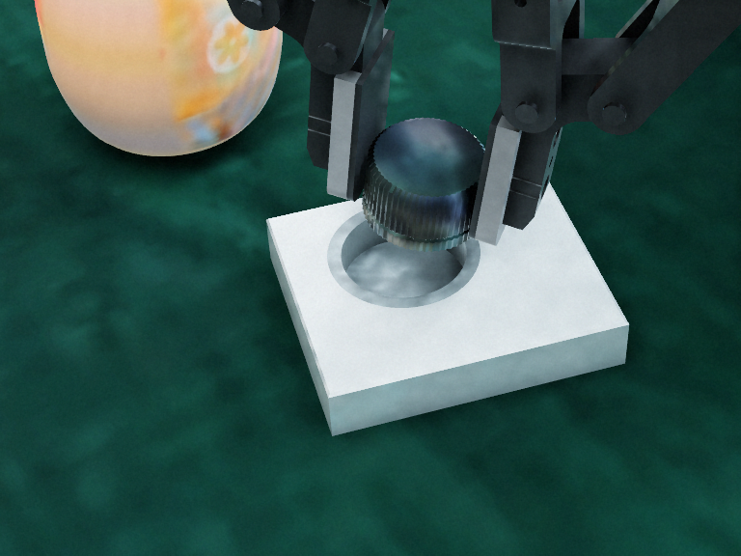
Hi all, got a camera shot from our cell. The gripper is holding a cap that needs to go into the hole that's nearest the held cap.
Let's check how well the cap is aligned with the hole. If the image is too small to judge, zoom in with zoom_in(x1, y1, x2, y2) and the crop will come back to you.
zoom_in(290, 90, 590, 390)
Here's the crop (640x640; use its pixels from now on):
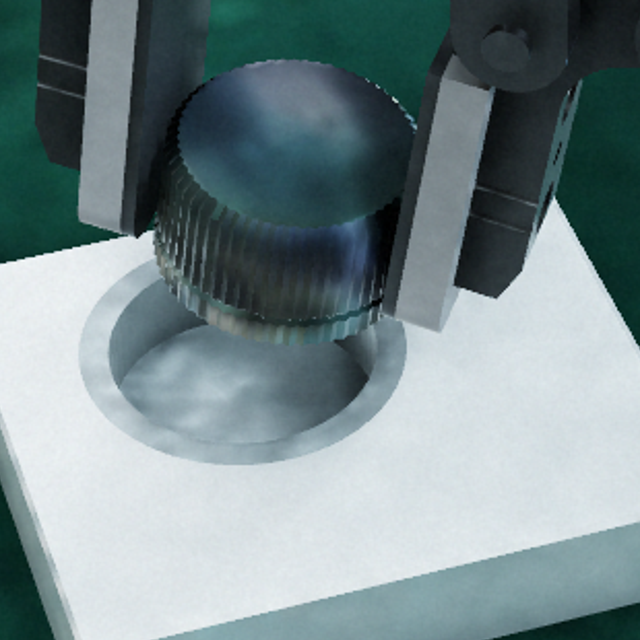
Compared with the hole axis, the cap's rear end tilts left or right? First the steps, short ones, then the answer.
Leading end at (284, 248)
10 mm back along its center line: (292, 186)
If it were straight, that would be at (282, 182)
The difference has a component of 9.6 px right
At about 8.98 px/mm, that's 9.6 / 8.98 = 1.1 mm
Its rear end leans asin(1.1 / 10) = 6° that way, so its leading end points left
Answer: right
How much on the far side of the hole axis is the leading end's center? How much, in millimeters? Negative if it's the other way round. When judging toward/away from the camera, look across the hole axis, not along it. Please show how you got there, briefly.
Leading end at (284, 248), hole at (242, 347)
Gap along the axis ≈ 9.8 mm
Pushed straight in, it lands at (286, 311)
Its miss has a component of 34.6 px to the far side
Scale that way ≈ 5.98 px/mm
Offset = 34.6 / 5.98 = 5.8 mm
Answer: 5.8
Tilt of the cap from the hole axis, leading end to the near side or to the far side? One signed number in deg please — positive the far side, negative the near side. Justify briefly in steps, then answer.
If it were straight, the cap would be seen about 48° from end-on
It's seen about 44° from end-on
Its rear end leans 48 - 44 = 4° to the near side, so its leading end points to the far side
Answer: 4
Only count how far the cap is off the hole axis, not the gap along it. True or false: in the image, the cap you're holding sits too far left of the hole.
False
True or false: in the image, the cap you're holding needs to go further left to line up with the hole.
True
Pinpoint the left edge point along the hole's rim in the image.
(108, 352)
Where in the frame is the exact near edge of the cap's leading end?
(287, 346)
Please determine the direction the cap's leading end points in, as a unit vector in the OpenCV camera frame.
[-0.06, 0.66, 0.75]
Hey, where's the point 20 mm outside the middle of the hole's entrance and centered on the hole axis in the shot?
(236, 217)
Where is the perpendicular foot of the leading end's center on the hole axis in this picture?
(239, 284)
